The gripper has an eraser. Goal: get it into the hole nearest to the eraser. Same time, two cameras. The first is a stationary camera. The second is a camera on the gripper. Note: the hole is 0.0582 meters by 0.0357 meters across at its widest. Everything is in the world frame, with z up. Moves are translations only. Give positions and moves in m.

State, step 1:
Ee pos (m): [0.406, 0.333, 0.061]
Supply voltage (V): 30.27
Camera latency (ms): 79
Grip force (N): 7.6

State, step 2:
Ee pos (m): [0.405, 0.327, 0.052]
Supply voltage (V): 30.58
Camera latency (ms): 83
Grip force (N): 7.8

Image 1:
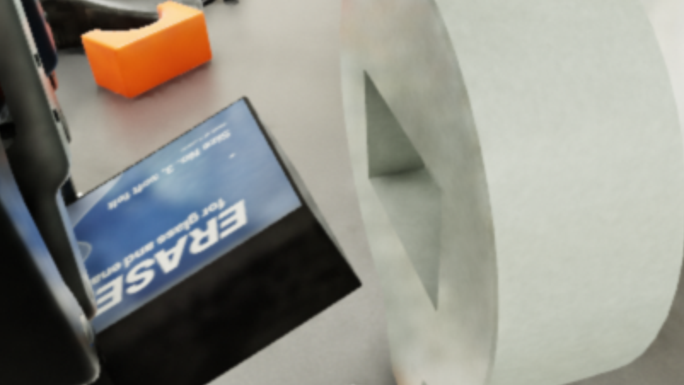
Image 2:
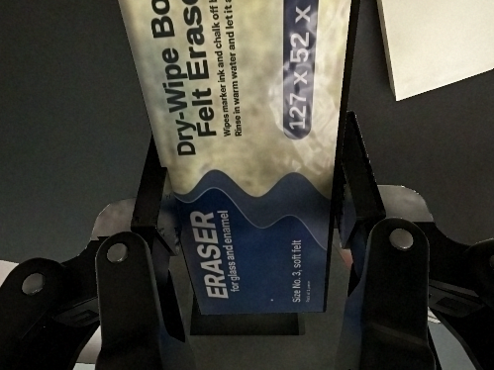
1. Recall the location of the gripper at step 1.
[0.406, 0.333, 0.061]
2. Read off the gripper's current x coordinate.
0.405 m
